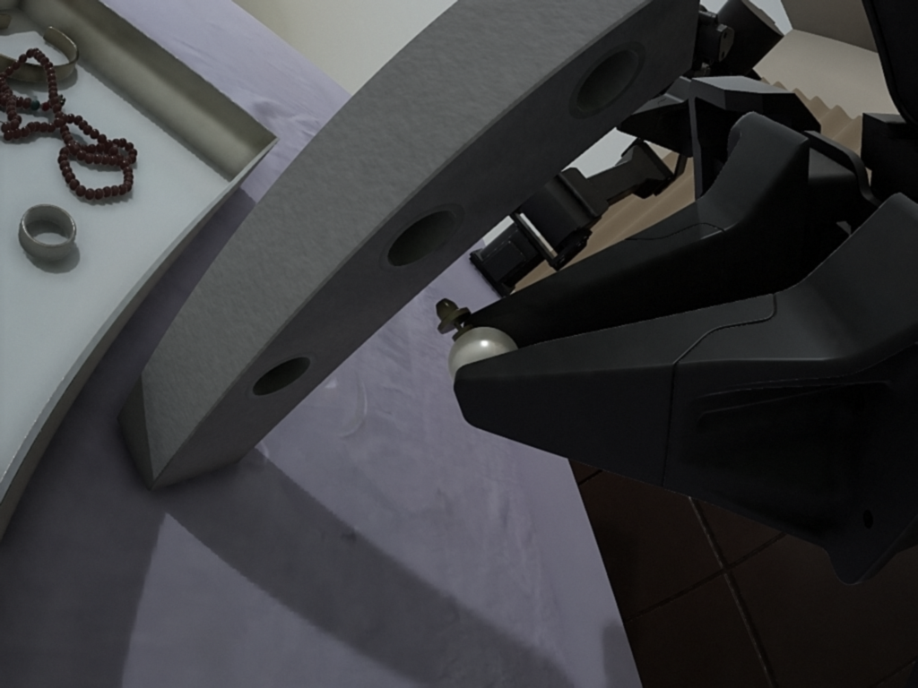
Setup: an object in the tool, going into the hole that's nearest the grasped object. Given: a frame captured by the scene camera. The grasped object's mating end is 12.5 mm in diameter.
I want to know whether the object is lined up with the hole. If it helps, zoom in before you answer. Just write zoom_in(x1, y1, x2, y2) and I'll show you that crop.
zoom_in(300, 130, 560, 390)
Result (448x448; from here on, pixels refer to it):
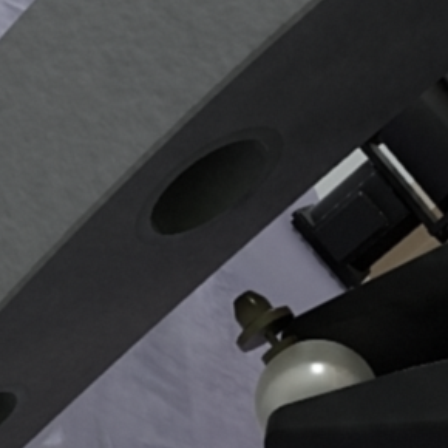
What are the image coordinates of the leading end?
[241, 295]
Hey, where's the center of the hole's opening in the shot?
[210, 188]
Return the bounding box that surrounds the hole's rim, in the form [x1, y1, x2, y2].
[150, 139, 269, 234]
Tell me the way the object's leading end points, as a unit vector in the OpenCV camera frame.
[-0.56, -0.80, 0.19]
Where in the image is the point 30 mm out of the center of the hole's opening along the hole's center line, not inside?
[378, 417]
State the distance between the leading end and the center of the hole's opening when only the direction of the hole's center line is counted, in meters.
0.0110
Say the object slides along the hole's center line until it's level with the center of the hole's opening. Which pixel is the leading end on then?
[185, 217]
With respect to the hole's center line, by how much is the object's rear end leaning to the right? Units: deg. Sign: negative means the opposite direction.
0
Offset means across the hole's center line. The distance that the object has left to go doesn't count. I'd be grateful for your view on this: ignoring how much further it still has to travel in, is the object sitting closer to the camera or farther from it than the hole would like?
farther
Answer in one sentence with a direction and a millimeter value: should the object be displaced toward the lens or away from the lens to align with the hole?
It should be displaced 2.4 mm toward the lens.
